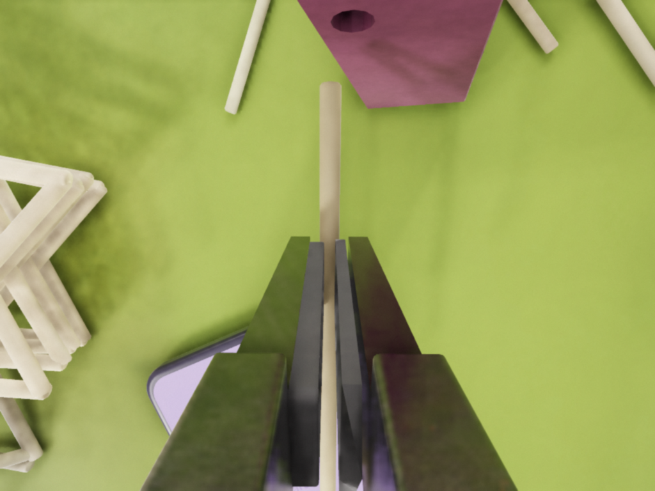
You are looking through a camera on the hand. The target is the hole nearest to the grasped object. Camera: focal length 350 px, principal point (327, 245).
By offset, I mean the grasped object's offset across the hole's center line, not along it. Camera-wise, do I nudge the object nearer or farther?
nearer
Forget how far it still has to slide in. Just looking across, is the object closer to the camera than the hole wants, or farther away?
farther away
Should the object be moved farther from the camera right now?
No
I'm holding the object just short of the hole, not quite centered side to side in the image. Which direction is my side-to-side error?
Leftward.
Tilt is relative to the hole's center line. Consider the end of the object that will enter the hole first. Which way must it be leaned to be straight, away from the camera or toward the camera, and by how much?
Away from the camera, 7.4°
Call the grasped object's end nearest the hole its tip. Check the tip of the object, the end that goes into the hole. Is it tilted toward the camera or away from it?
Toward the camera
